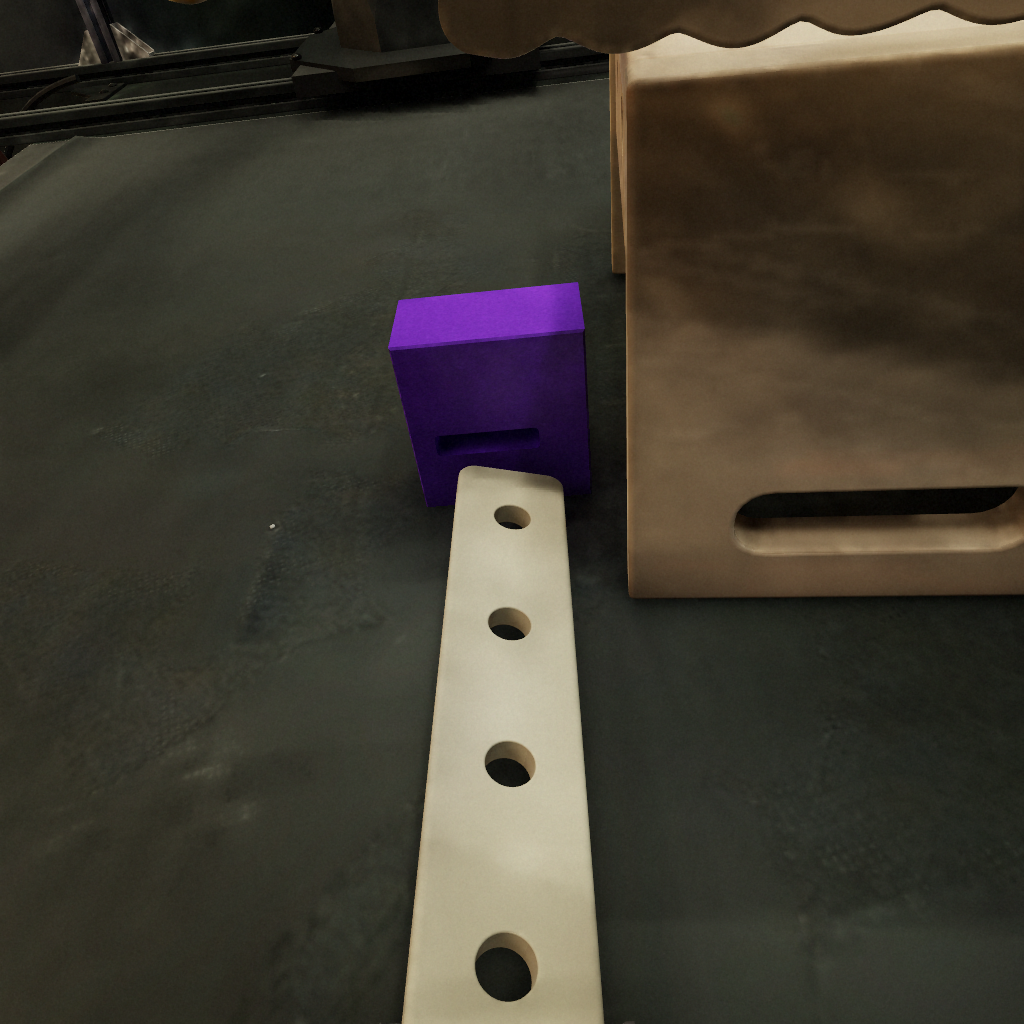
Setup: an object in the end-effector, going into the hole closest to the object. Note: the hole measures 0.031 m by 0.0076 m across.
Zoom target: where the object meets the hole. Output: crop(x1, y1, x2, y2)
crop(230, 330, 700, 800)
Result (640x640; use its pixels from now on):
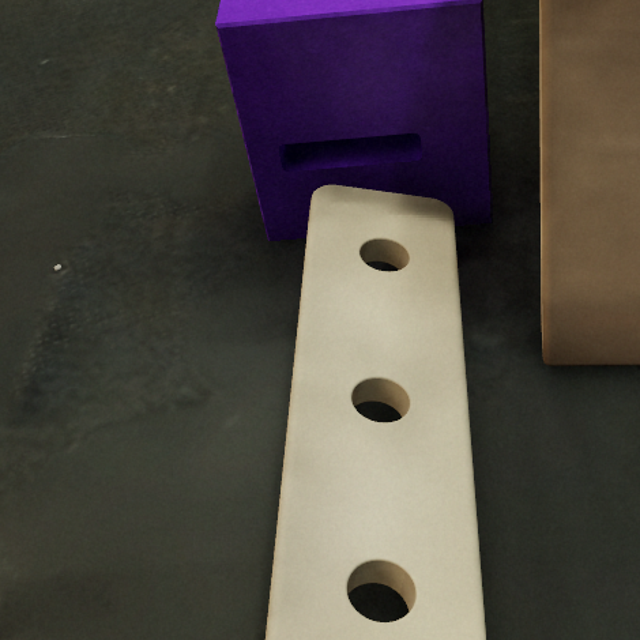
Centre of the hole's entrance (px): (350, 152)
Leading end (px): (380, 200)
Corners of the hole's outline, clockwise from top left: (277, 145), (420, 132), (422, 160), (283, 172)
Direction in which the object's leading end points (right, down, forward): [0.01, -0.64, 0.77]
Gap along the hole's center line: 12 mm
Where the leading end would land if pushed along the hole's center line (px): (380, 165)
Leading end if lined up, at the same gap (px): (349, 187)
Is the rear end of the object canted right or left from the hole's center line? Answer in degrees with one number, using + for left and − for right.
1
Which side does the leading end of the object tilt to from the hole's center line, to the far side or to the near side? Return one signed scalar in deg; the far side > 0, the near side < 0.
3
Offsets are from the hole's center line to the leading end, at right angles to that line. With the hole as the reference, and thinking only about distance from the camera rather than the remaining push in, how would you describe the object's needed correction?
Closer to the camera
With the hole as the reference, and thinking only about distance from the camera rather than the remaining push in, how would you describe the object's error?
Further from the camera than the target
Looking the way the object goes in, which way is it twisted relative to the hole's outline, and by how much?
Clockwise, 15°
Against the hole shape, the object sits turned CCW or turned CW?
CW
